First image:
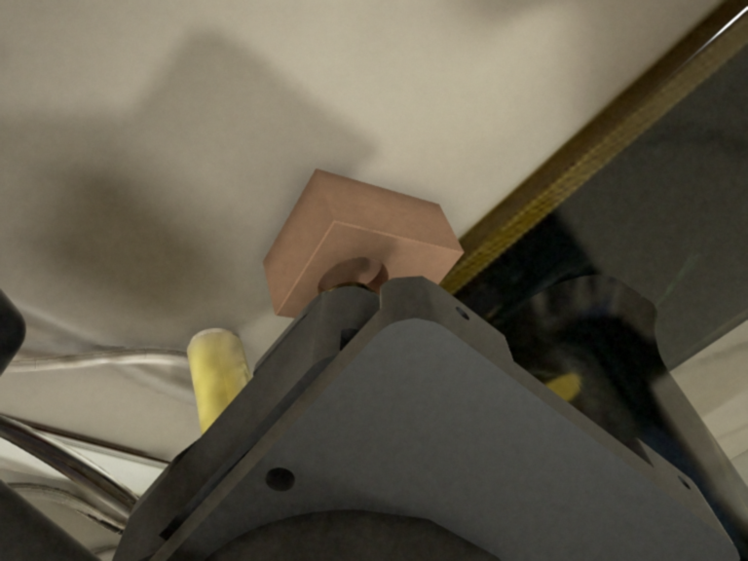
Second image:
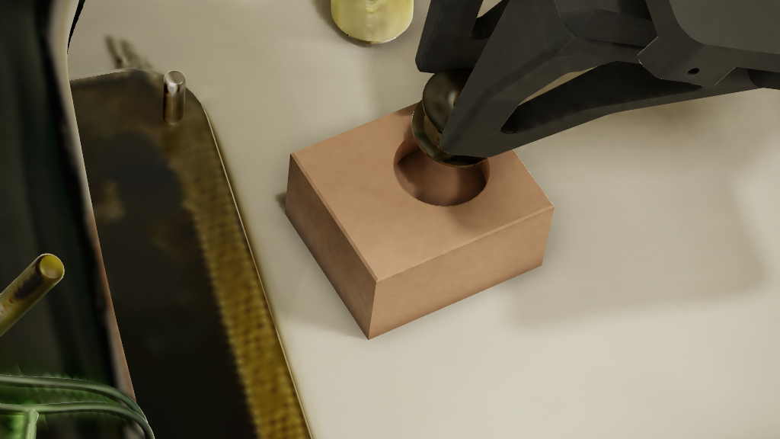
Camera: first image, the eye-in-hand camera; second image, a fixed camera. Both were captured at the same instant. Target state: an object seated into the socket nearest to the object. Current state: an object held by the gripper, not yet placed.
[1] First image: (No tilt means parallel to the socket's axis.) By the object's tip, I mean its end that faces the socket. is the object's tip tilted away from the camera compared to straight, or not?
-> yes
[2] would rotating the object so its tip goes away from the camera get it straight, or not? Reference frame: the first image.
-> no
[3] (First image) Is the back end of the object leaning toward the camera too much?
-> Yes
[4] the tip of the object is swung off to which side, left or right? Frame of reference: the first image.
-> left
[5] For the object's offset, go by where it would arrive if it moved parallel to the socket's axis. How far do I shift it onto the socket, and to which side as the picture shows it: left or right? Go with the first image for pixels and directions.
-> 4 mm to the right
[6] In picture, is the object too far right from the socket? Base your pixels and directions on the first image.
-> No
